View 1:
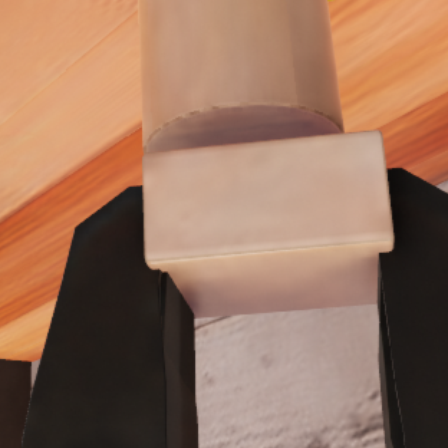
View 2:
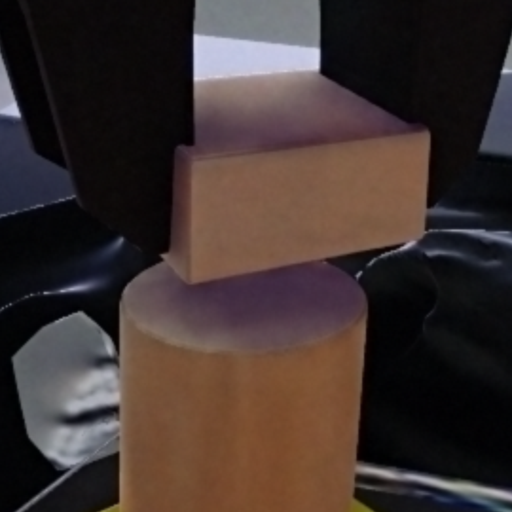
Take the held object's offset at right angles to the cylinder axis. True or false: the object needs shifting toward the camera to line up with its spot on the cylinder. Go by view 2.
True
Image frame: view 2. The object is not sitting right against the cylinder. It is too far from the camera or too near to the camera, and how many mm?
Too far from the camera, by 6 mm.
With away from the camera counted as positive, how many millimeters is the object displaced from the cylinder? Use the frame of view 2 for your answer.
6 mm
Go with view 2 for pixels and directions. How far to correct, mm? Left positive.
1 mm
